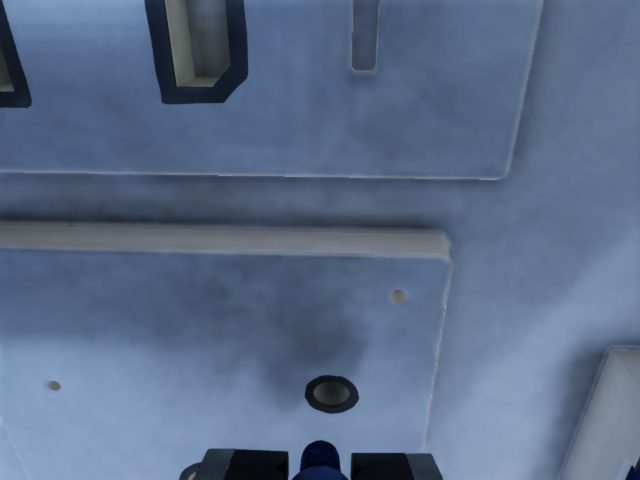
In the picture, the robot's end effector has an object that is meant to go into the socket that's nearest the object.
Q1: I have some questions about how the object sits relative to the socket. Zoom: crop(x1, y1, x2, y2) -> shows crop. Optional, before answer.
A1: crop(270, 340, 410, 480)
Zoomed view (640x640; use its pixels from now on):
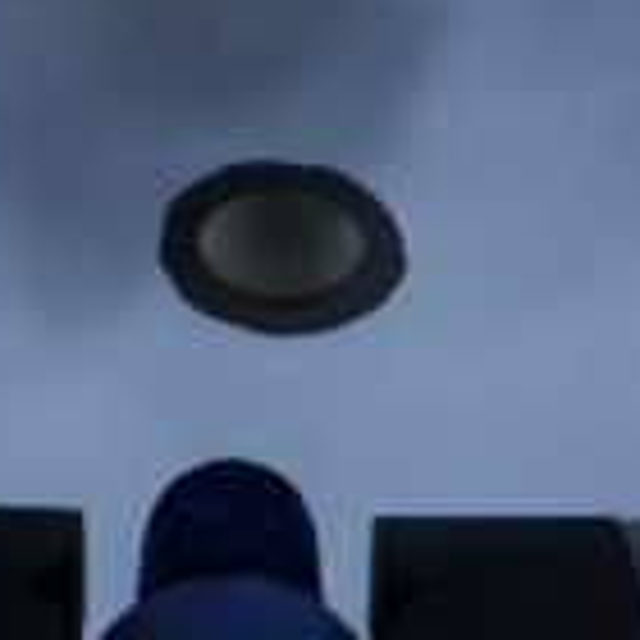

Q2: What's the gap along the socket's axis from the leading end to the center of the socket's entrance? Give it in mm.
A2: 14 mm

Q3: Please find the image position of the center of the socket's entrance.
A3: [281, 251]

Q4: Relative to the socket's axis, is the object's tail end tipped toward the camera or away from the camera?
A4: Toward

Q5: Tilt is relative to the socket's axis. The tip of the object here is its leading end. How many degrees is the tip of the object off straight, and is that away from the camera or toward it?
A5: 33°, away from the camera

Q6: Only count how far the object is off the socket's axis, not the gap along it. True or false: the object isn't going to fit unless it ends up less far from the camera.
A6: True

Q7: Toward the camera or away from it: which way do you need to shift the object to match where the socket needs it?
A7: Toward

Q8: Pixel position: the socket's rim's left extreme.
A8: [197, 247]

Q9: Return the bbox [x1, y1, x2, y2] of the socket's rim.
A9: [197, 190, 364, 311]

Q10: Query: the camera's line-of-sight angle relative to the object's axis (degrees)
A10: 20

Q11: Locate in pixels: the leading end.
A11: [230, 544]

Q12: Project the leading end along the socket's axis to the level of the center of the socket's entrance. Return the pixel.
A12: [242, 308]

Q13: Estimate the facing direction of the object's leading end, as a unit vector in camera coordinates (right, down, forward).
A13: [0.03, 0.09, 1.00]

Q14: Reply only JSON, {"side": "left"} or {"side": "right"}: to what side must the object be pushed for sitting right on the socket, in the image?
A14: {"side": "right"}

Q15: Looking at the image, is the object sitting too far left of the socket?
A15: Yes

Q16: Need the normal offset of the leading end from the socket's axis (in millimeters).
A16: 5
